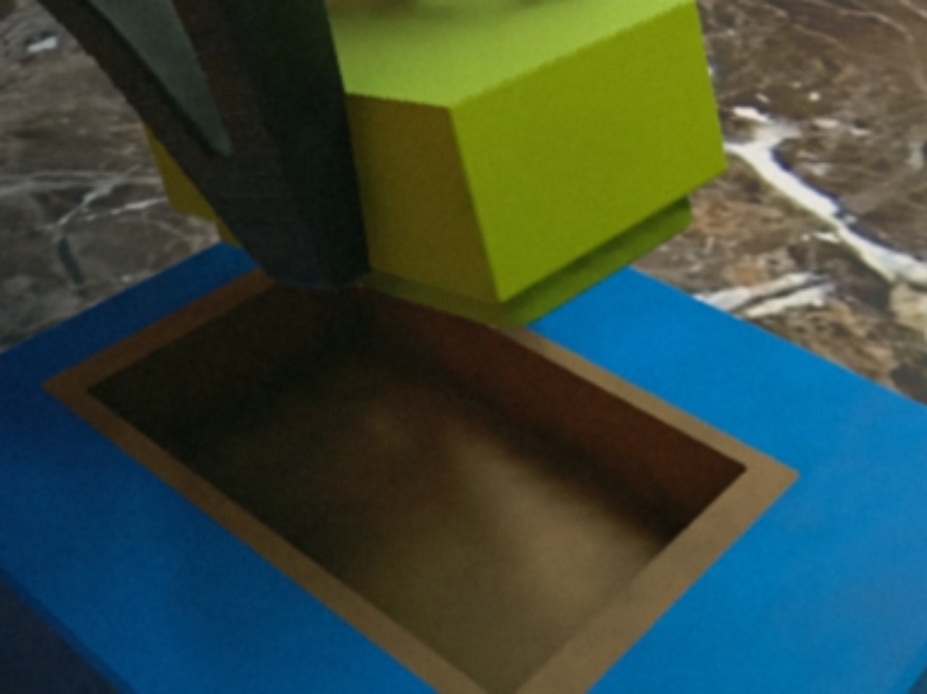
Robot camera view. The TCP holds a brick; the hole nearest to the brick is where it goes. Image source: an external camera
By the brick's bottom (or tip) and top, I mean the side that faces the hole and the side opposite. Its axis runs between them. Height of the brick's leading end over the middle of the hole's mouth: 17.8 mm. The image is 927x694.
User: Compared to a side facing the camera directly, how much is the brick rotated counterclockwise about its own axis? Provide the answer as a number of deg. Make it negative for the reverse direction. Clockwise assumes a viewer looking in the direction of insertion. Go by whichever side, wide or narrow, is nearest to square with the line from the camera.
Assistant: 31
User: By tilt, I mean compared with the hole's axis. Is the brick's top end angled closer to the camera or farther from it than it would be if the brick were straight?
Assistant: It's angled farther from the camera.
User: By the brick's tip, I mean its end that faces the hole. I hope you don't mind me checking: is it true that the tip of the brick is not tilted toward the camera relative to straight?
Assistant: No
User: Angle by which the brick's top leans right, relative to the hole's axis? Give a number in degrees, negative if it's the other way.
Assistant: -8
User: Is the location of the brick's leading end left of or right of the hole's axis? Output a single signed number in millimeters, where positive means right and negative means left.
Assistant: 7
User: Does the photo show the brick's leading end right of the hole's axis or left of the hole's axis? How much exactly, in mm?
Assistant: 7 mm right
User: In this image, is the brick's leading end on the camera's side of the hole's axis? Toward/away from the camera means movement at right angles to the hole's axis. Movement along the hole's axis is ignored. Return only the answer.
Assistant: No
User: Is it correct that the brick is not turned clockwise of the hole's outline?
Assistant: No
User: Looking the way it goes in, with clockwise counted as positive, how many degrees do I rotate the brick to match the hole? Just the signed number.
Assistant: -3
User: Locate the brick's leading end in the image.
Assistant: (442, 230)
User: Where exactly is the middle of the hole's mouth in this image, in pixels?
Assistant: (406, 427)
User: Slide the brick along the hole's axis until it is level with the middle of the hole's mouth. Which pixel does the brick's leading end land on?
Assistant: (457, 354)
